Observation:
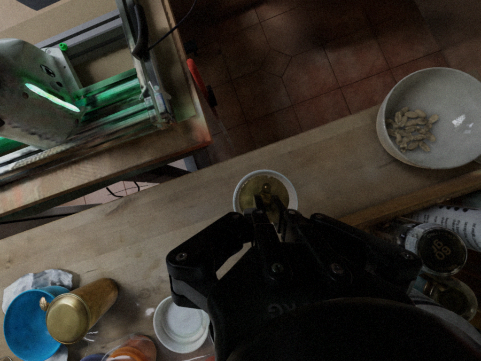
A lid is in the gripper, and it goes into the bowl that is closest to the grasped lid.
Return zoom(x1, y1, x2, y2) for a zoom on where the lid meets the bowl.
zoom(190, 140, 310, 260)
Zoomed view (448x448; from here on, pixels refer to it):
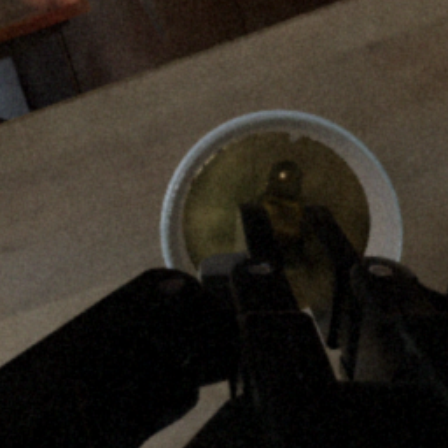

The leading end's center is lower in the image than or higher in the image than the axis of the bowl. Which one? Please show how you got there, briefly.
Leading end at [274, 223], bowl at [282, 233]
Gap along the axis ≈ 27.7 mm
Pushed straight in, it lands at [271, 219]
Its miss has a component of 14.0 px up in the image
Scale that way ≈ 2.75 px/mm
Offset = 14.0 / 2.75 = 5.1 mm
So: higher

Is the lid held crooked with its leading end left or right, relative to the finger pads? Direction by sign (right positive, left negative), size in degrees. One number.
+6

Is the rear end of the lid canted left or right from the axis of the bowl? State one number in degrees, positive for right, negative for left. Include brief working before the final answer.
Leading end at [274, 223]
20 mm back along its center line: [279, 242]
If it were straight, that would be at [278, 227]
The difference has a component of 0.9 px right
At about 3.49 px/mm, that's 0.9 / 3.49 = 0.3 mm
Its rear end leans asin(0.3 / 20) = 1° that way, so its leading end points left
So: +1

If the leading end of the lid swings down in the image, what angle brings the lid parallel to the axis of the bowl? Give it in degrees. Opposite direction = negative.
+12

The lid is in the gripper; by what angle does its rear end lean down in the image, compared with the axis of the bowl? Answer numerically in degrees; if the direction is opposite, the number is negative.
+12

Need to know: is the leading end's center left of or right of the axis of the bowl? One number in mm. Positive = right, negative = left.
-3.9

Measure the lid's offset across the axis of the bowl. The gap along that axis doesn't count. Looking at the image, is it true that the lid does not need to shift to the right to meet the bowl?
No
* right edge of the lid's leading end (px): [369, 223]
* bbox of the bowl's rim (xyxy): [170, 120, 398, 349]
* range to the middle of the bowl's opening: 22.6 cm
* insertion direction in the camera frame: [0.09, 0.06, 0.99]
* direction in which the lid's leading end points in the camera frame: [0.08, -0.15, 0.99]
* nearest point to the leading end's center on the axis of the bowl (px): [287, 239]
